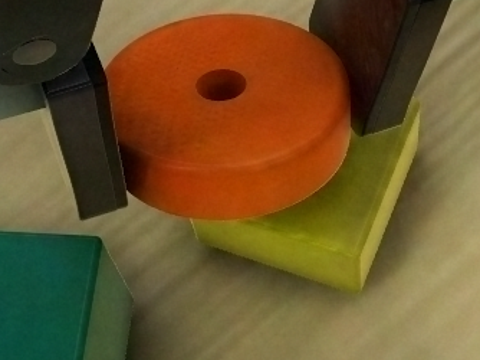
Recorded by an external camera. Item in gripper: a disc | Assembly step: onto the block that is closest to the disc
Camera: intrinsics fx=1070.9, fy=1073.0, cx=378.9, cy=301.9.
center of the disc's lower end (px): (229, 138)
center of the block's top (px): (304, 147)
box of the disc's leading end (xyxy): [106, 64, 350, 224]
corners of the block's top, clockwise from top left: (253, 44), (423, 97), (358, 259), (179, 199)
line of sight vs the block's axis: 30 degrees
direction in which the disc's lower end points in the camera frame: [-0.01, 0.65, 0.76]
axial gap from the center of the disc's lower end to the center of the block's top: 12.4 mm
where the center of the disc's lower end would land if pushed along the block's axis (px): (238, 177)
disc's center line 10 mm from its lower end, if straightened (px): (220, 102)

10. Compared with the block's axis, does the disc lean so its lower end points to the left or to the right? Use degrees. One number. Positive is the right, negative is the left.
-4

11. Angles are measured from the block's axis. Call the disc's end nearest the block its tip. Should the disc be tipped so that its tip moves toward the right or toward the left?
Its tip should move toward the right.

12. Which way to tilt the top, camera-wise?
Toward the camera.

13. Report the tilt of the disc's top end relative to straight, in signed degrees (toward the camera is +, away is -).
-19°

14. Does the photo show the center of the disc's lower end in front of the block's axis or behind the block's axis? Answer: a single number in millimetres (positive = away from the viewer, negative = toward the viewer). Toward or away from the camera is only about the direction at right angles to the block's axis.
-3.6
